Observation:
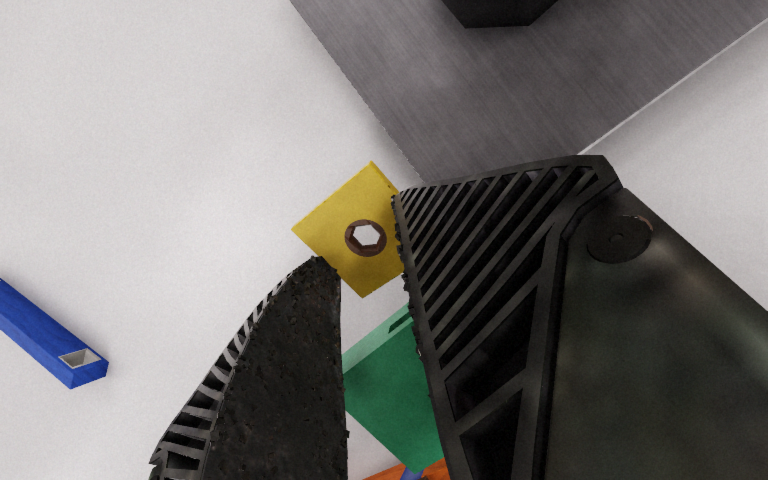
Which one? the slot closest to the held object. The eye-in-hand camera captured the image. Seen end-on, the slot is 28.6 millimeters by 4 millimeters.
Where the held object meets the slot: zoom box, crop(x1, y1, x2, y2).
crop(250, 170, 510, 430)
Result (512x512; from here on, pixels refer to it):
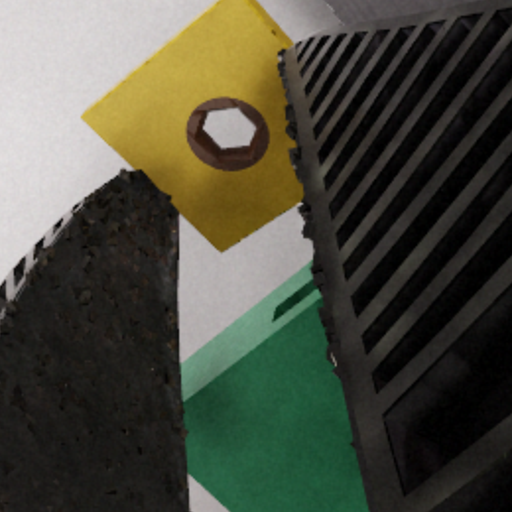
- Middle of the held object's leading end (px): (296,199)
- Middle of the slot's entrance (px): (352,254)
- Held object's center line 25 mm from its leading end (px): (172,68)
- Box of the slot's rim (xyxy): [271, 181, 439, 323]
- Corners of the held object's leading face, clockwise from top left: (224,240), (378,139), (379,152), (221,255)
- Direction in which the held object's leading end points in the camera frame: [0.65, 0.69, 0.31]
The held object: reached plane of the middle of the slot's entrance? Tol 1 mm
No
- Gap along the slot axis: 8.8 mm
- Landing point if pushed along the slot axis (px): (339,243)
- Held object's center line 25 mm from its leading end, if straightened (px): (168,68)
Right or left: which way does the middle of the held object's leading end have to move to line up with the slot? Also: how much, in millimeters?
Right, 0.2 mm
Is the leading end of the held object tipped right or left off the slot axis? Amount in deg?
Left, 1°
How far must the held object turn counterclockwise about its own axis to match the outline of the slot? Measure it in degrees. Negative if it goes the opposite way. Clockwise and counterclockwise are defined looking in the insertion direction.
6
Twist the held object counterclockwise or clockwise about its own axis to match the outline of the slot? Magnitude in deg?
Counterclockwise, 6°
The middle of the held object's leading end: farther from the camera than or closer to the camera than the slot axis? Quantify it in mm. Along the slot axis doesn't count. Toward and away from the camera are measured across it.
Farther, 6.8 mm
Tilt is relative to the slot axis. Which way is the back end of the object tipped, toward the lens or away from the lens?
Toward the lens
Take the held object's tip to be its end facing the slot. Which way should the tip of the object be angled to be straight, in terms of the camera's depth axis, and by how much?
Toward the camera, 10°
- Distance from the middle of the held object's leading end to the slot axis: 6.8 mm
